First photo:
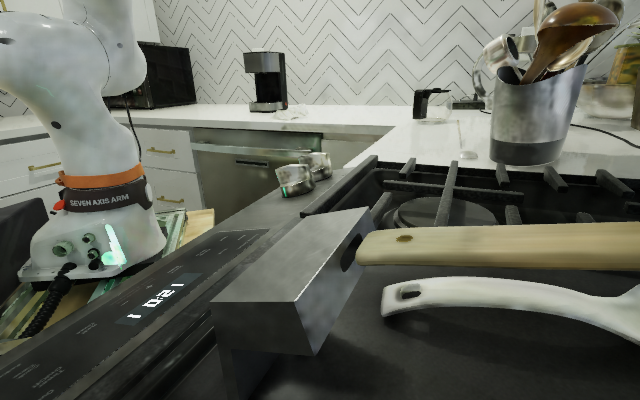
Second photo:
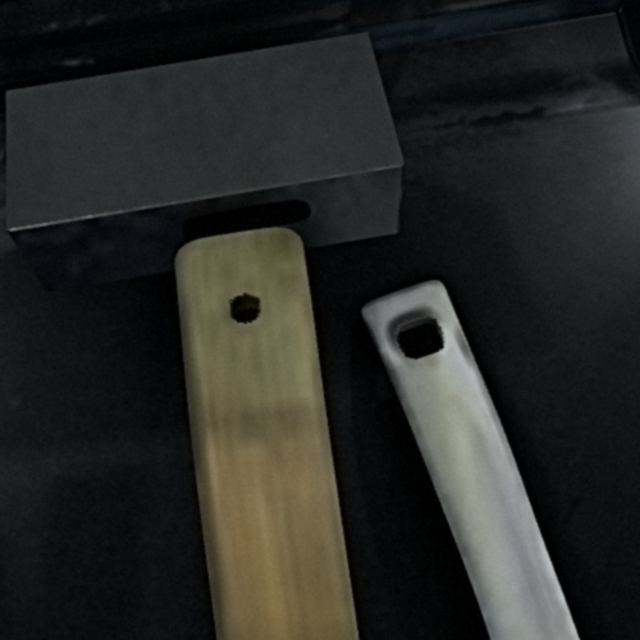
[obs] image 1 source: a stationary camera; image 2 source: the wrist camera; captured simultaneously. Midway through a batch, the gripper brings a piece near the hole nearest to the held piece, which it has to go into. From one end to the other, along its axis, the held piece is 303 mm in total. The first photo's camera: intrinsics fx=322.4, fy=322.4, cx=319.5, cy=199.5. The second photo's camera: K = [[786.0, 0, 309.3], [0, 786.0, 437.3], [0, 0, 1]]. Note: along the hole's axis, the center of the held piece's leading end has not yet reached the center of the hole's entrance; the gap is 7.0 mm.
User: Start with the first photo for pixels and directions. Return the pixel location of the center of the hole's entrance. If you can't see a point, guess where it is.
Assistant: (352, 251)

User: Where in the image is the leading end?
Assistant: (363, 247)

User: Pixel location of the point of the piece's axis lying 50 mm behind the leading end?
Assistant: (496, 243)

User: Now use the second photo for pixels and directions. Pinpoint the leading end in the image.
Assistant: (237, 239)

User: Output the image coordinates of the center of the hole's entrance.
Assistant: (245, 219)

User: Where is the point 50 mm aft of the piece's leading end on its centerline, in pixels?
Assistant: (269, 469)

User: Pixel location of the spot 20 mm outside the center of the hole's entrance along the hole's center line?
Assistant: (258, 297)

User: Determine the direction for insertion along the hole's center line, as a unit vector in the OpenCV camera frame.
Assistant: [-0.16, -0.90, 0.41]

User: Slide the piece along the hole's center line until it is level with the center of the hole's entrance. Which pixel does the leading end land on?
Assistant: (233, 213)

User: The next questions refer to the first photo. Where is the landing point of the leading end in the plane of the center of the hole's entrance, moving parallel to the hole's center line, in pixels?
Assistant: (348, 248)

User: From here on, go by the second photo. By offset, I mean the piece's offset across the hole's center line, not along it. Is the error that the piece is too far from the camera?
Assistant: No

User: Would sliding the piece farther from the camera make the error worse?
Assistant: No

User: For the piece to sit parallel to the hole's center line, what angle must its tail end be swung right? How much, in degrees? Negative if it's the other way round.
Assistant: 1

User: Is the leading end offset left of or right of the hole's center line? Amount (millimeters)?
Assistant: Left, 2.4 mm

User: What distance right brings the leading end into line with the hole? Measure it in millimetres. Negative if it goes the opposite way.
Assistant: 2.4

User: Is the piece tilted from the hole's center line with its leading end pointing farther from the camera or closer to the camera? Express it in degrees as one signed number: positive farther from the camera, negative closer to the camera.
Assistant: -4

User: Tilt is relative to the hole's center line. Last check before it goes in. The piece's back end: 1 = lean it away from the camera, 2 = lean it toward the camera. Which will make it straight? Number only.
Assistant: 2

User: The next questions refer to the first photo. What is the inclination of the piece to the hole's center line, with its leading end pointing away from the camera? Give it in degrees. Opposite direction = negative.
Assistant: -1
